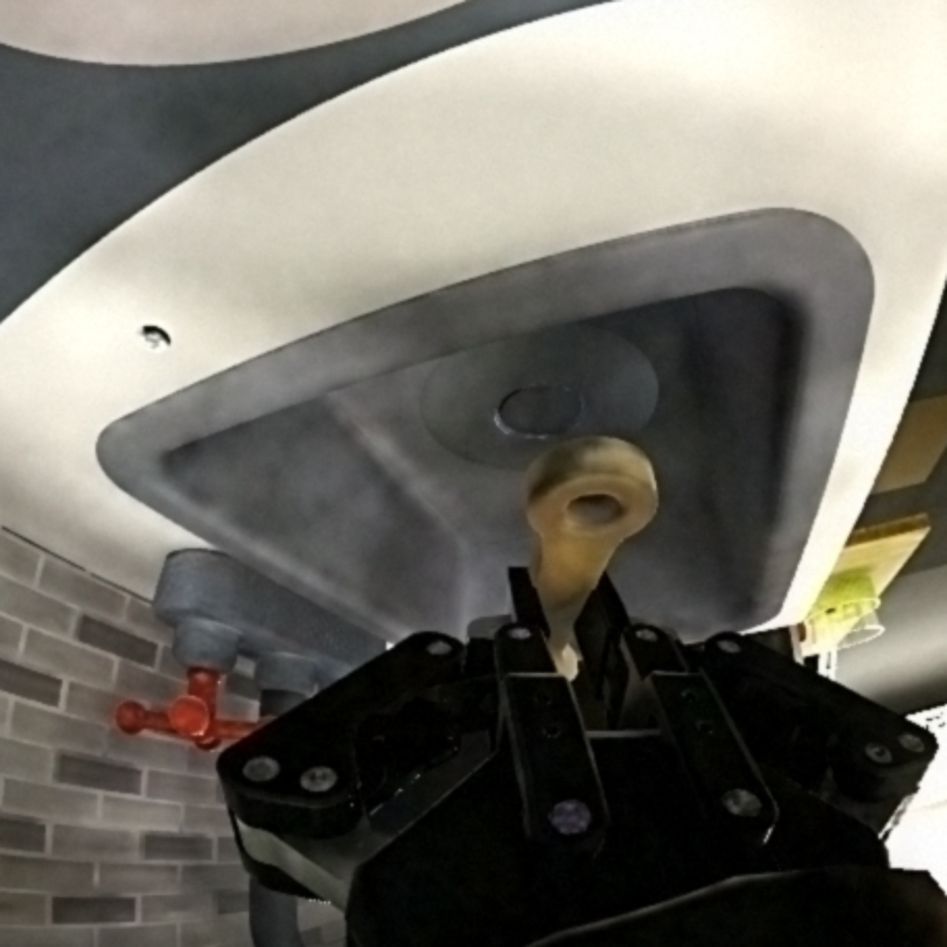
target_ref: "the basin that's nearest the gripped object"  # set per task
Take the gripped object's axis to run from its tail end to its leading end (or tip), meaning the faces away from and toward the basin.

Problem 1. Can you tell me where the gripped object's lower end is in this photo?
x=552, y=606
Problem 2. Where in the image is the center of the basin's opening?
x=548, y=575
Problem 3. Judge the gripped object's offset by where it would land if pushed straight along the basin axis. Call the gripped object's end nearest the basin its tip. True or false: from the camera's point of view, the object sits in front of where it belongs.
True
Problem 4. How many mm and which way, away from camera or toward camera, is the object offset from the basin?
10.2 mm toward the camera.
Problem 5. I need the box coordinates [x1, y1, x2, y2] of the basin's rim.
[130, 271, 813, 665]
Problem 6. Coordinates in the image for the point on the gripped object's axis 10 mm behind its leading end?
x=554, y=634
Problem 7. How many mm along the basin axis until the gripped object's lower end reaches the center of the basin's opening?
14.7 mm
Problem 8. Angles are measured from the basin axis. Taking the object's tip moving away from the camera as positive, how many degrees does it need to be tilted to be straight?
-8°
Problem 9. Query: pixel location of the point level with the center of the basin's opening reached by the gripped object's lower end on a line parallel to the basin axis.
x=548, y=564
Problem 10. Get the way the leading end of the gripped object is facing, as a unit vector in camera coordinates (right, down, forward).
[0.02, -0.81, 0.58]
